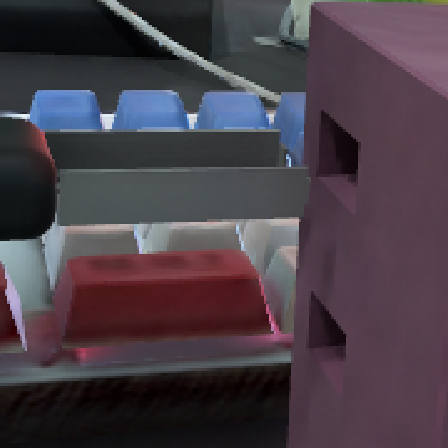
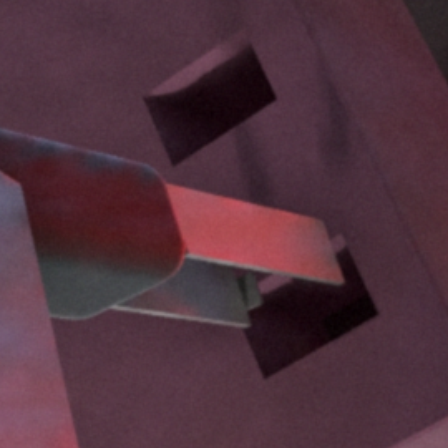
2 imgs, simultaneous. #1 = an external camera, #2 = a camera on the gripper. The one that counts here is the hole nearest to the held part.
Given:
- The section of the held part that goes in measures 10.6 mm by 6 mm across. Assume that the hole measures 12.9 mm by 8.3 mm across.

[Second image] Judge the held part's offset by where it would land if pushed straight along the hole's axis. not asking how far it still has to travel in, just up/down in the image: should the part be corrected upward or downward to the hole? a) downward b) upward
a
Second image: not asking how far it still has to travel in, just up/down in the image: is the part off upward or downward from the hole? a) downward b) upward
b
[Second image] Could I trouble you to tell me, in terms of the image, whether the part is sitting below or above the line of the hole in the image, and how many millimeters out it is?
Above, 3 mm
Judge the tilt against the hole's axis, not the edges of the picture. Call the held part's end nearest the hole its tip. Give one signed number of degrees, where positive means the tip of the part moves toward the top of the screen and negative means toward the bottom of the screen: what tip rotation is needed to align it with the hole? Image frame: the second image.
-2
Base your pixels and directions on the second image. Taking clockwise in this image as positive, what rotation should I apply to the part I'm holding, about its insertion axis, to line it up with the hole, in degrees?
-6°
